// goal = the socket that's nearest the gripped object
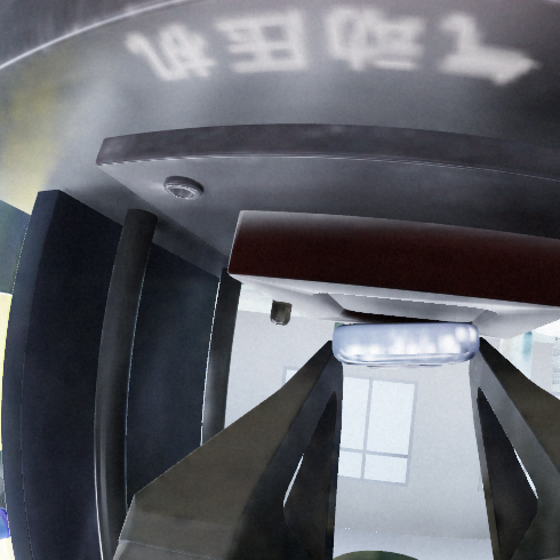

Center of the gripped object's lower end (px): (404, 329)
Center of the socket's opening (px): (405, 315)
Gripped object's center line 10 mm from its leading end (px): (404, 363)
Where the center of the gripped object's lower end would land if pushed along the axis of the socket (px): (405, 316)
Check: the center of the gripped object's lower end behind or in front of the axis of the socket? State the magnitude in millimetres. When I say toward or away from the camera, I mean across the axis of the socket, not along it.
Can't tell exactly from this view: probably between 3 mm in front and 8 mm behind. A closer look or another angle would help.
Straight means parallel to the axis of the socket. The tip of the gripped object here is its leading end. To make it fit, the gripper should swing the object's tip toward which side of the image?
Right
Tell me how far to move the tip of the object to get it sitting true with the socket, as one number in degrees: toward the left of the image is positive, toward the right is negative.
-7°
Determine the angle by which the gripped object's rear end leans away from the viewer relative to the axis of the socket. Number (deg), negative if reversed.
1
